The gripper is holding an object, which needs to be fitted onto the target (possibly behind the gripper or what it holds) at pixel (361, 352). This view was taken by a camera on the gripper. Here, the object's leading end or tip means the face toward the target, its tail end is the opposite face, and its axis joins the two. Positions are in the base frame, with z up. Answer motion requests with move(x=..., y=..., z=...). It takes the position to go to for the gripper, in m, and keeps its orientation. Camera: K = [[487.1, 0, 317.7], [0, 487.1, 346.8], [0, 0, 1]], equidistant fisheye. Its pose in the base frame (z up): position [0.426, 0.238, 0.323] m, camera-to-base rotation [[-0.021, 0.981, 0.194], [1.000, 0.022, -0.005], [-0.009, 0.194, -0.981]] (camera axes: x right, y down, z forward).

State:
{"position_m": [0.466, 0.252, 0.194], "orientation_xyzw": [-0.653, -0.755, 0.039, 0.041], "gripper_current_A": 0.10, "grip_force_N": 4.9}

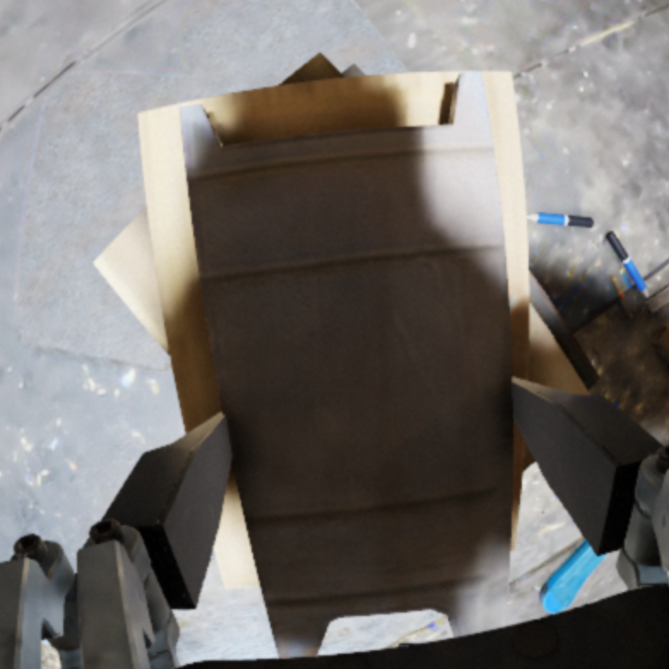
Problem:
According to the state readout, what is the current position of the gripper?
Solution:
[0.466, 0.252, 0.194]
